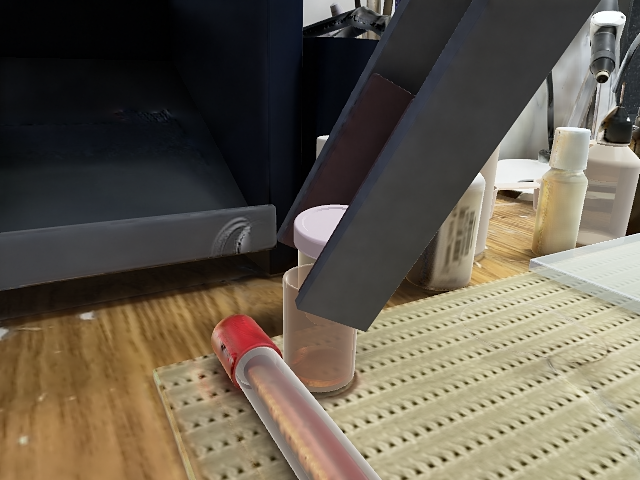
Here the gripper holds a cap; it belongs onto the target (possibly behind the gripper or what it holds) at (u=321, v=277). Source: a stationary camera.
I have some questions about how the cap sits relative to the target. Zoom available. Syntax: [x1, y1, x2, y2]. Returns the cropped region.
[220, 140, 420, 340]
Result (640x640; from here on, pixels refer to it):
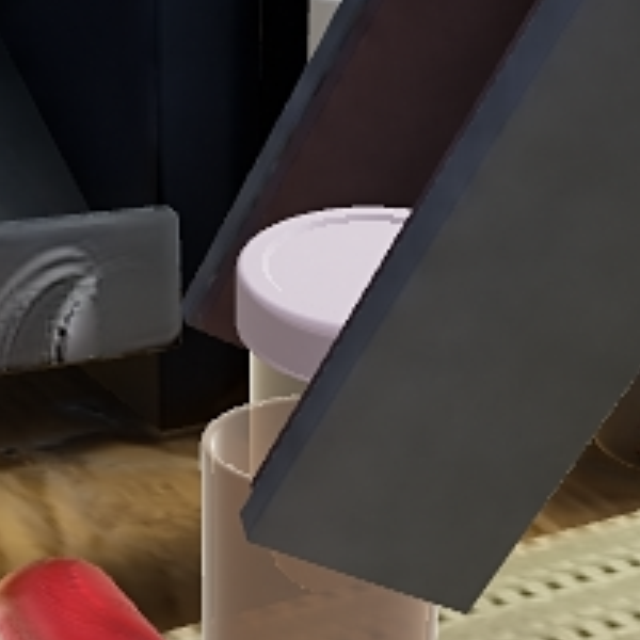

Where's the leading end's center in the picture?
[375, 322]

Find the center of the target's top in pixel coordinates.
[324, 439]

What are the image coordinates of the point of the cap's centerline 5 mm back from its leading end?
[376, 270]

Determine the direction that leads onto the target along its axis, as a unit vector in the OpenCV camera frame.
[-0.02, 0.95, 0.32]

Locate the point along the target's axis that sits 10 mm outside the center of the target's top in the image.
[327, 329]

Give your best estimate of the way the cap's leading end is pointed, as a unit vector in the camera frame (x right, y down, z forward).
[-0.01, 0.88, 0.48]

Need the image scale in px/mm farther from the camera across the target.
4.6

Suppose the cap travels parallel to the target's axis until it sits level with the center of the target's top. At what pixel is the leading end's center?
[371, 436]

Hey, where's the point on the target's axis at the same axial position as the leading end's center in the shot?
[327, 325]

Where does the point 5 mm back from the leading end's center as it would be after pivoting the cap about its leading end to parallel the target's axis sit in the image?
[376, 266]

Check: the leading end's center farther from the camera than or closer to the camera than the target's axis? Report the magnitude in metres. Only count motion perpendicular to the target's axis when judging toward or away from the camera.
0.0009 m farther

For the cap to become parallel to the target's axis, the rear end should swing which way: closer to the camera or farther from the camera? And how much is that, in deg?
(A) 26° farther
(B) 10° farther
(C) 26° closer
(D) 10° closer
B

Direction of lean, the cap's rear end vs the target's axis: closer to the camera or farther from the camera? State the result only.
closer

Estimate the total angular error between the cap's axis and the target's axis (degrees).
10
